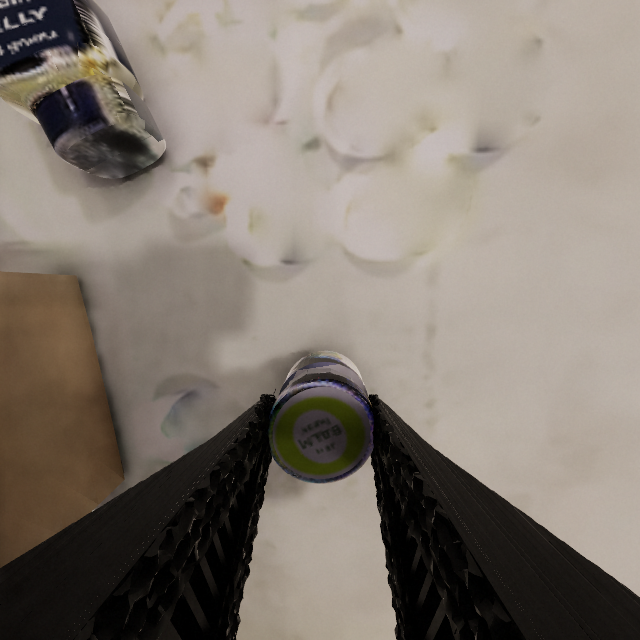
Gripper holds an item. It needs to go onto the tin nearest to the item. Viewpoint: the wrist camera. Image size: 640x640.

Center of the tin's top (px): [322, 414]
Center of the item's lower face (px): [321, 423]
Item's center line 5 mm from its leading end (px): [320, 431]
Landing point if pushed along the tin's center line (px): [321, 420]
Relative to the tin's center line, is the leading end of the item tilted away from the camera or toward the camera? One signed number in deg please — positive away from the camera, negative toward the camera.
1
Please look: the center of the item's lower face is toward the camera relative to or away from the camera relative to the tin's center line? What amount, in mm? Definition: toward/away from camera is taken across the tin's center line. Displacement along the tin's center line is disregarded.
2.5 mm away
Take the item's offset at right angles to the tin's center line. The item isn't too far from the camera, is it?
Yes, it is.
